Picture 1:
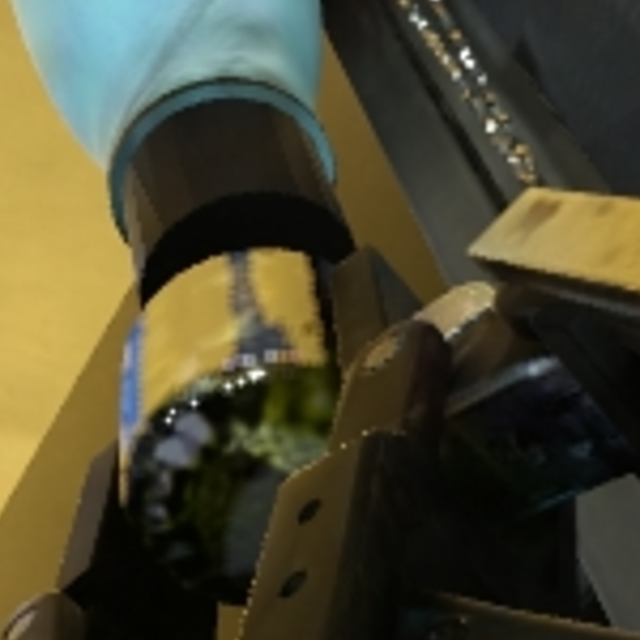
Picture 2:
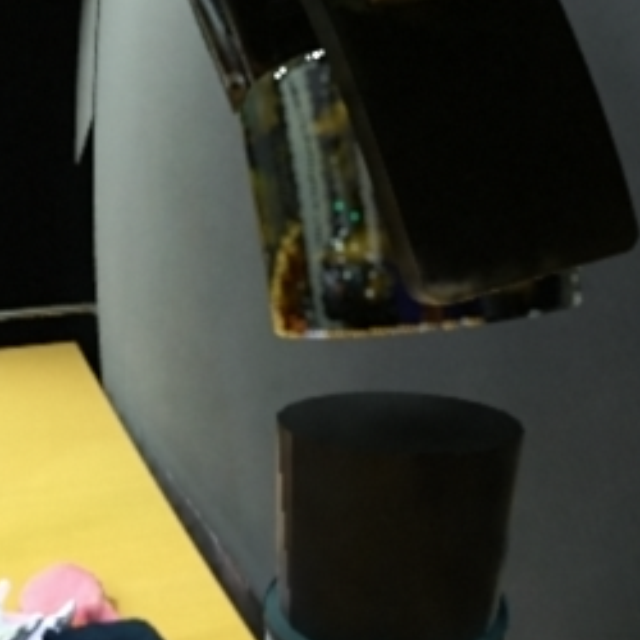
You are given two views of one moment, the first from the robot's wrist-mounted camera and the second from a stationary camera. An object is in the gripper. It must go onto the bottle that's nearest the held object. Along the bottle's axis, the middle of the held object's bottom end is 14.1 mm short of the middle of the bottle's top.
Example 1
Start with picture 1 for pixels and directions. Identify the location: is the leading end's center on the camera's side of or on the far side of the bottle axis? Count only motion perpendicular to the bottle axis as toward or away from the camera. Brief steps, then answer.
Picture 1: leading end at (260, 370), bottle at (251, 289)
Picture 2: leading end at (429, 312), bottle at (400, 415)
Let g be the gap along the axis, d the offset away from picture 1's camera, and s the offset to the right in picture 1
s ≈ -2.0 mm
In picture 1 it looks 11.4 mm out along the axis: 0.59 g + 0.81 d + 0.01 s = 11.4
In picture 2 it looks 13.1 mm out along the axis: 0.97 g - 0.05 d + 0.23 s = 13.1
Solving: g = 14.2 mm, d = 3.8 mm
=> Far side

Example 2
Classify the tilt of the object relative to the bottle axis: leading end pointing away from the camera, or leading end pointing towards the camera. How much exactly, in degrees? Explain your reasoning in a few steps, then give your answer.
Leading end at (260, 370)
20 mm back along its center line: (271, 453)
If it were straight, that would be at (286, 465)
The difference has a component of 14.3 px towards the camera
At about 5.59 px/mm, that's 14.3 / 5.59 = 2.6 mm
Its rear end leans asin(2.6 / 20) = 7° that way, so its leading end points away from the camera
=> 7 degrees away

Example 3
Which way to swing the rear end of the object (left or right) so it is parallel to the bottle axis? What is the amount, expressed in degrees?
4 degrees right
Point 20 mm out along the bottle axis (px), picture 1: (276, 372)
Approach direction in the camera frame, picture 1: [-0.17, -0.62, 0.76]
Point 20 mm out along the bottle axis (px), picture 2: (403, 265)
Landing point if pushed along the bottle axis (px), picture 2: (424, 421)
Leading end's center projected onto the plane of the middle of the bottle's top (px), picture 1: (244, 312)
